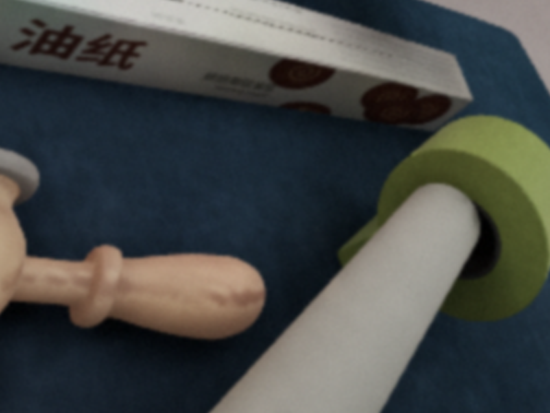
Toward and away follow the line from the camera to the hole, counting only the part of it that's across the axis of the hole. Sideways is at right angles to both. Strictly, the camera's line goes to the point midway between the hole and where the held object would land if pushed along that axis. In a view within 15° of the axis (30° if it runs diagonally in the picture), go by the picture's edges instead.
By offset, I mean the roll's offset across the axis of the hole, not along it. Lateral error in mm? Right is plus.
-9.8 mm
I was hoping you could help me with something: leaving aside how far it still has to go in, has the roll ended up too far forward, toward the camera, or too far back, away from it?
forward
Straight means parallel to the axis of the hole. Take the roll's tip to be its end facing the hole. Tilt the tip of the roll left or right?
Right
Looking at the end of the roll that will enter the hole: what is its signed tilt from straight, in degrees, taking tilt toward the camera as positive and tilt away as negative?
-5°
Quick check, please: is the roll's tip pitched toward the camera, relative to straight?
No
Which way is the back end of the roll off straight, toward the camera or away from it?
Toward the camera, by 5°.
